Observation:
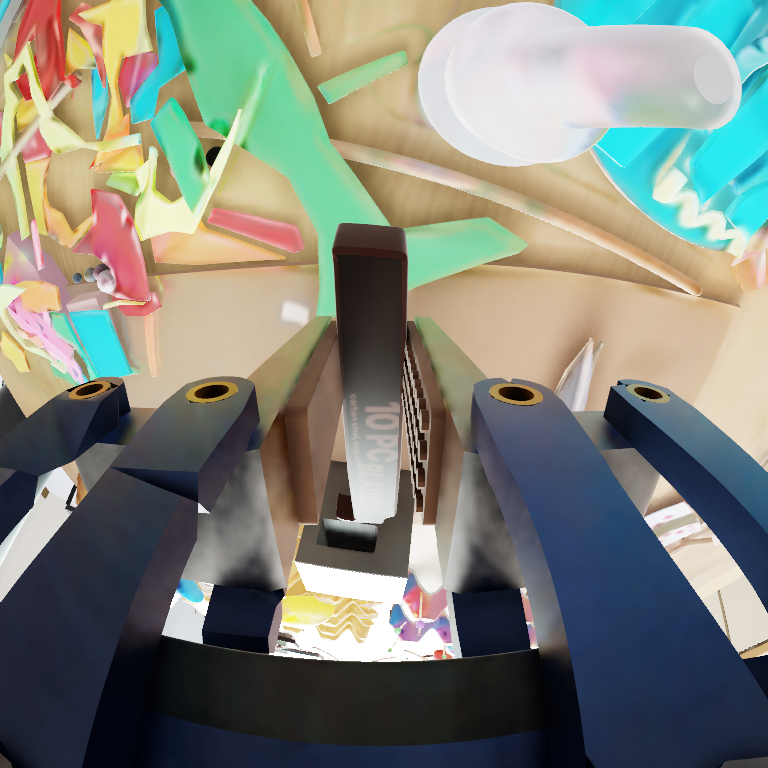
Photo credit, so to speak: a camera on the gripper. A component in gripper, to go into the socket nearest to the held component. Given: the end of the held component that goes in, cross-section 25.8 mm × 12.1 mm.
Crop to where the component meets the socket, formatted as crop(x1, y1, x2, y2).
crop(260, 300, 530, 570)
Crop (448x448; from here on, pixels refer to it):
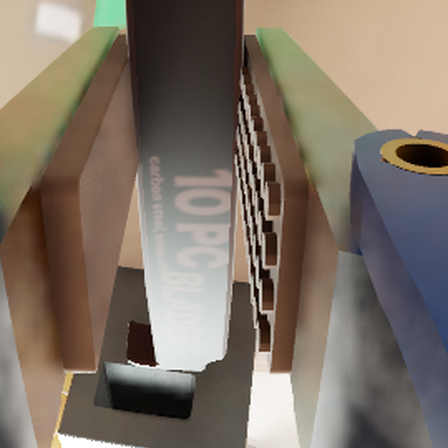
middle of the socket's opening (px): [145, 390]
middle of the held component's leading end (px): [177, 352]
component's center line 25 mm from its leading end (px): [175, 312]
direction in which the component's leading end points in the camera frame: [-0.02, 0.66, 0.75]
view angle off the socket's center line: 26 degrees
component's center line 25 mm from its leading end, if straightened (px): [177, 301]
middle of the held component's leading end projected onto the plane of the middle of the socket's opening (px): [177, 390]
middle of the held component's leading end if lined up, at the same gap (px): [141, 352]
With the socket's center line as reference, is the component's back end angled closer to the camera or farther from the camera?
closer
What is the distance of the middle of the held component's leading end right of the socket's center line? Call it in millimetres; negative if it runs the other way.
9.7
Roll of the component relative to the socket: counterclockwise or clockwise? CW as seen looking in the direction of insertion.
counterclockwise
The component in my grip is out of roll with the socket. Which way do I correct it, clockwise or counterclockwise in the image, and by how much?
Clockwise, by 7°.
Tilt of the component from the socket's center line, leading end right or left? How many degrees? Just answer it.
2 degrees right
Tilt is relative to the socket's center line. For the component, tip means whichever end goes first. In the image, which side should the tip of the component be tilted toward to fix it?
Left
